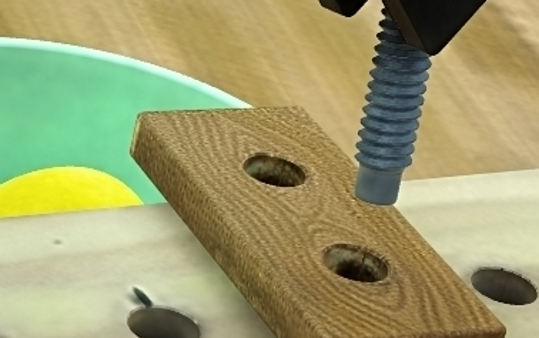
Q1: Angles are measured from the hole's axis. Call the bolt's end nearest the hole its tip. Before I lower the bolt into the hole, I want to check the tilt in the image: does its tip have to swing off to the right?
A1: No
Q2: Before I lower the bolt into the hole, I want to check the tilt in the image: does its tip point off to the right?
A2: Yes
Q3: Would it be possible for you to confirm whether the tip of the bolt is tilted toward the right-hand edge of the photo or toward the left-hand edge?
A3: It is tilted toward the right-hand edge.
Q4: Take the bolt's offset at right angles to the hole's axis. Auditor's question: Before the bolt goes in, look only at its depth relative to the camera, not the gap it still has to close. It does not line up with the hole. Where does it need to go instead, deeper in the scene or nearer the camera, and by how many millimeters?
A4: Deeper in the scene, 1.7 mm
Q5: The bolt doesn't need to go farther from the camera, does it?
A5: Yes, it does.
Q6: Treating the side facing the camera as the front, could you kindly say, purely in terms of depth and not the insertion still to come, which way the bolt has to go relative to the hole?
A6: Toward the back
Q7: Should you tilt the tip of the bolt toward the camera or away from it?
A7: away
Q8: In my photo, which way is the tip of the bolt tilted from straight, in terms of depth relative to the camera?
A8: Toward the camera
